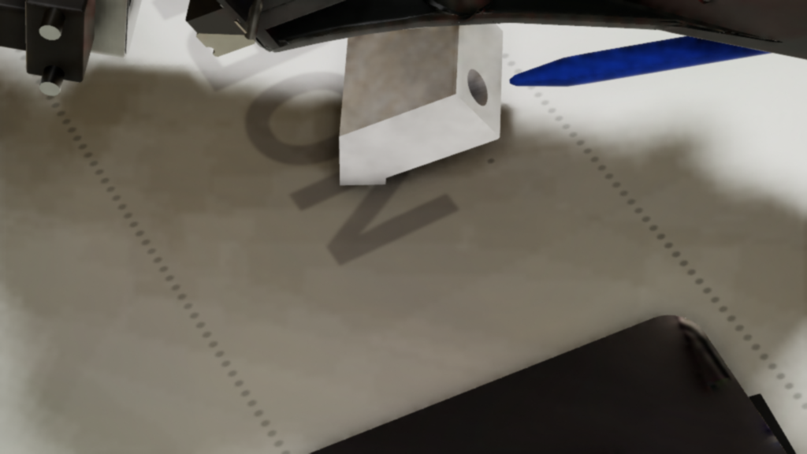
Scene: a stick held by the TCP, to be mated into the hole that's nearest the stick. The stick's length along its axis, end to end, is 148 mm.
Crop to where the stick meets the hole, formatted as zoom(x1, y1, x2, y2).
zoom(420, 0, 650, 230)
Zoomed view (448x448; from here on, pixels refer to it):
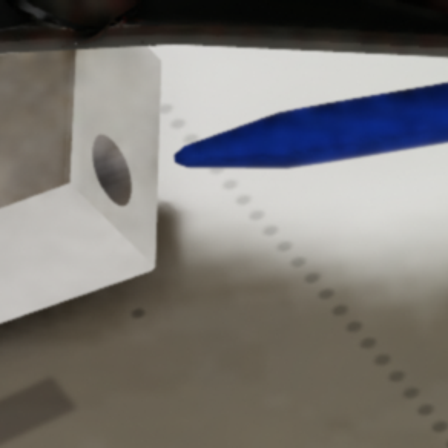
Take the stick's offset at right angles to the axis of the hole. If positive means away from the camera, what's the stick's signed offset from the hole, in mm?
-1.4 mm
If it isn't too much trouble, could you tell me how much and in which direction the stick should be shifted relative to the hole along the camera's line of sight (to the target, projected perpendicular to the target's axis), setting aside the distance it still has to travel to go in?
1.4 mm away from the camera
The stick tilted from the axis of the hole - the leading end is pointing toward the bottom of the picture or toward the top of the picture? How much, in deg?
10 degrees up
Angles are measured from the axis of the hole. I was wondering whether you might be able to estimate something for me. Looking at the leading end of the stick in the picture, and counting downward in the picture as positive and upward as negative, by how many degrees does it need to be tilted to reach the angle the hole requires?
+10°
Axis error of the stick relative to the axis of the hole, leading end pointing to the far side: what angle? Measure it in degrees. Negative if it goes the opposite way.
-8
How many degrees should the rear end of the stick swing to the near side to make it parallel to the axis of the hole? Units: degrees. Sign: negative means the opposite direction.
8
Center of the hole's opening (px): (112, 170)
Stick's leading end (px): (175, 158)
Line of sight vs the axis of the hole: 64 degrees
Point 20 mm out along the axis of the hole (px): (270, 112)
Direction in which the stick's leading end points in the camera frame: [-0.93, 0.14, 0.34]
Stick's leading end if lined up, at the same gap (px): (176, 146)
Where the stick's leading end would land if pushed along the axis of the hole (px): (110, 182)
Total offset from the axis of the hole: 1.8 mm
